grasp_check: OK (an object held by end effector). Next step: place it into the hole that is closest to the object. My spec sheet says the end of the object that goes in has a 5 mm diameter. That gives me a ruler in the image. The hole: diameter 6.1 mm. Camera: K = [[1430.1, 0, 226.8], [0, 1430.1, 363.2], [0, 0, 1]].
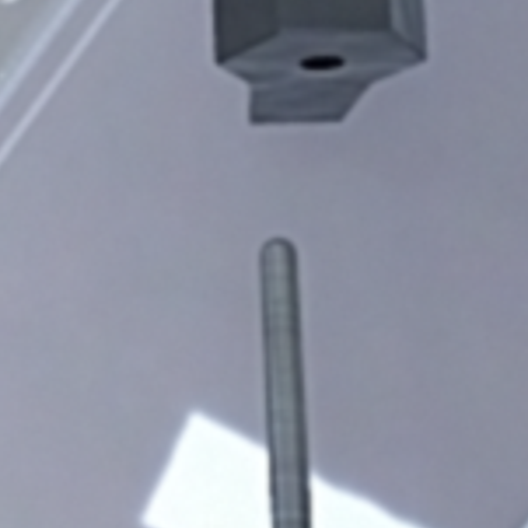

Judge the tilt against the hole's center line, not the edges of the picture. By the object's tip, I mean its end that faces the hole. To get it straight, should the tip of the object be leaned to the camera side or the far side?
Lean it 17° to the camera side.
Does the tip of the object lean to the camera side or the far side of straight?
It leans to the far side, by 17°.
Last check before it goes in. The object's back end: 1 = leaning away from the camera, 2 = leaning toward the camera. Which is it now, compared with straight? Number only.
2
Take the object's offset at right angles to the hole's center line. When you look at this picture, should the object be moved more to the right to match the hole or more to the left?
right
